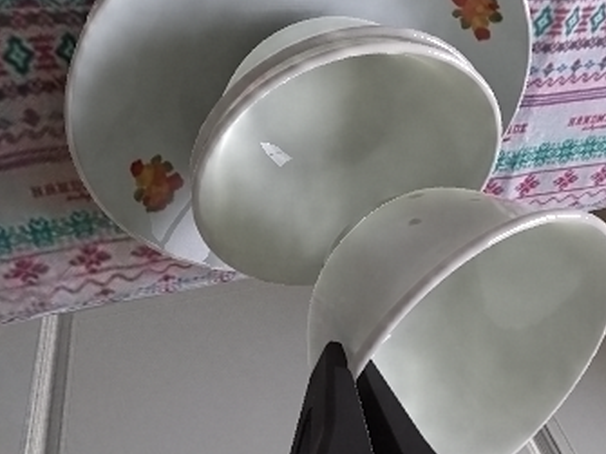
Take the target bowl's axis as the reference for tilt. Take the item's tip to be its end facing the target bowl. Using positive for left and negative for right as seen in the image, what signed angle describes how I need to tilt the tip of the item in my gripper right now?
-15°
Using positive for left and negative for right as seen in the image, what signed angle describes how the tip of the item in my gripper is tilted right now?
15°
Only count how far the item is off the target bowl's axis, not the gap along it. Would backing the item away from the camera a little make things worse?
Yes
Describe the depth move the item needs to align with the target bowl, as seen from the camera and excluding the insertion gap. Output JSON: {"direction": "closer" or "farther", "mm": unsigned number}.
{"direction": "closer", "mm": 30}
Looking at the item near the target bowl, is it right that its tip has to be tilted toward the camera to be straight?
Yes
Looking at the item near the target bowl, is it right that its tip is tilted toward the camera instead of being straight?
No
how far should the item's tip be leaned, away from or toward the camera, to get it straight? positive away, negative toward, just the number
-5°
